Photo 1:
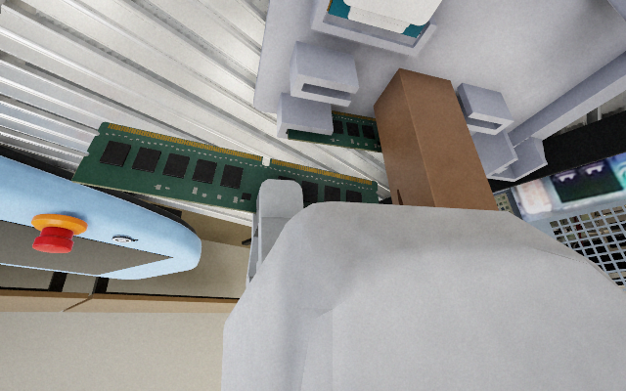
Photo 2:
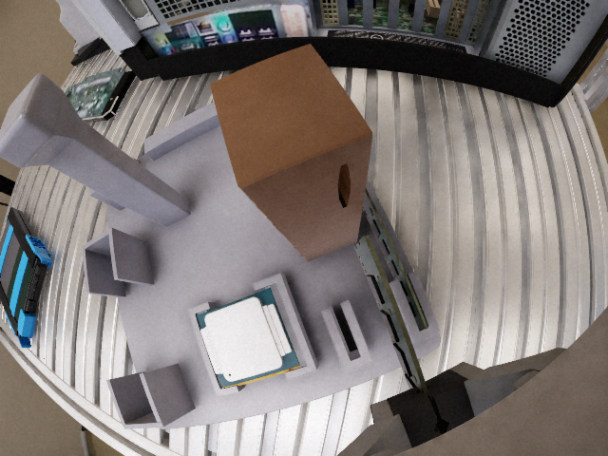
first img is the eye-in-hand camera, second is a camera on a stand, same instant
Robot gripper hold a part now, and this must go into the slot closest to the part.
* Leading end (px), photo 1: [378, 207]
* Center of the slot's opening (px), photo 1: [403, 215]
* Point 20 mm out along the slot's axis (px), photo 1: [370, 212]
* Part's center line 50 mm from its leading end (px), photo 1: [285, 188]
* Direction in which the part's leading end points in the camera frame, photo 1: [0.95, 0.19, 0.24]
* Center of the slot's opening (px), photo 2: [344, 189]
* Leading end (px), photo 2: [359, 241]
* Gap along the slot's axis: 16 mm
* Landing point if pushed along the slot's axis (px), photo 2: [338, 195]
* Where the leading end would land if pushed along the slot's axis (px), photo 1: [404, 209]
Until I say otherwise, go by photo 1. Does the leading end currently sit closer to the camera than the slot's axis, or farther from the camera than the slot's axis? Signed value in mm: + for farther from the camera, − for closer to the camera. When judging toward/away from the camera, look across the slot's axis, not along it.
-1
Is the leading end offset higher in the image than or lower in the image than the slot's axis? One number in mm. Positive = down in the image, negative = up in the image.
-3
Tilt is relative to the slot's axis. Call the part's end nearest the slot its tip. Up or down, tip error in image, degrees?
Down 6°
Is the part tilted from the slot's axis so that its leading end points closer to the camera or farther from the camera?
Closer
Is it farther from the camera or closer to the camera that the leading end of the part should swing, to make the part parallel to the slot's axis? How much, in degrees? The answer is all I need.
Farther, 3°
